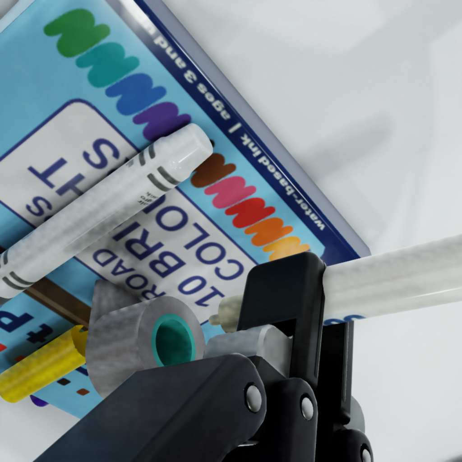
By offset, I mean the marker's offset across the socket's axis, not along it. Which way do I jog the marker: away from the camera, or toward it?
away
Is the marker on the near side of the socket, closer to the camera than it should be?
Yes
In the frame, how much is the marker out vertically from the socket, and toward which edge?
4.7 mm, toward the top edge
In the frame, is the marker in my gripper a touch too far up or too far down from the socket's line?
up
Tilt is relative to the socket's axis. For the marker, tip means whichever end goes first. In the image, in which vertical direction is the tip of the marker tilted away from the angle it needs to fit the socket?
Up
